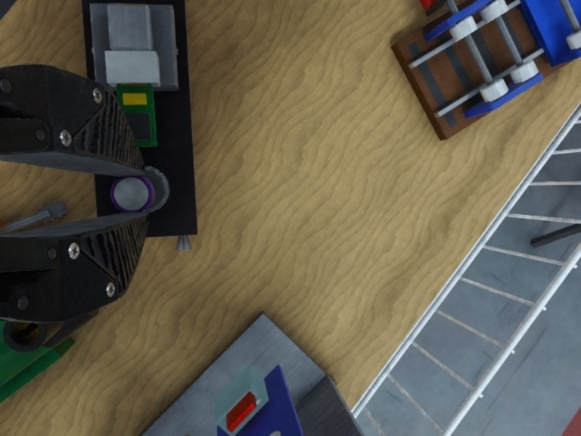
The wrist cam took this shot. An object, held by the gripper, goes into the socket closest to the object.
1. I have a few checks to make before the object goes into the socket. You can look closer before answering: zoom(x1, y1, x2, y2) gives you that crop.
zoom(110, 140, 220, 250)
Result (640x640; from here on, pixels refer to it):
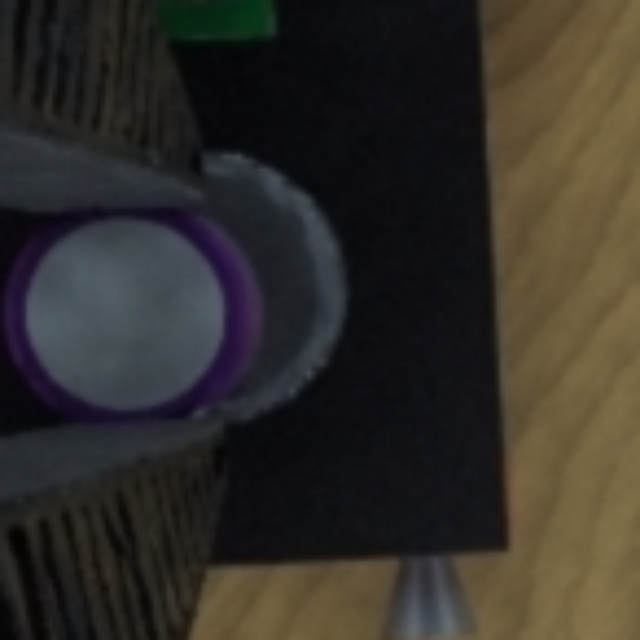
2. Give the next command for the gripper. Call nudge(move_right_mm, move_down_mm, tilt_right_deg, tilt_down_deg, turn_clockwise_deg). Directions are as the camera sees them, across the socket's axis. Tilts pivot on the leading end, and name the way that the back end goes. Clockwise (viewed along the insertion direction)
nudge(2.7, -2.0, 0, 1, 0)
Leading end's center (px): [149, 314]
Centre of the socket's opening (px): [197, 288]
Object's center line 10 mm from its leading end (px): [125, 314]
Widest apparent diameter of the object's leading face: 233 px
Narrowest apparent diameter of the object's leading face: 222 px
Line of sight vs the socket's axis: 9 degrees
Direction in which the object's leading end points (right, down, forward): [-0.16, -0.05, 0.99]
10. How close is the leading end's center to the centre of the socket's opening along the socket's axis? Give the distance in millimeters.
Can't tell exactly from nearly end-on: about 0 to 10 mm. A side view would settle it.
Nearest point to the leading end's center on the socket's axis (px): [183, 289]
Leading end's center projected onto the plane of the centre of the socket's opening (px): [164, 312]
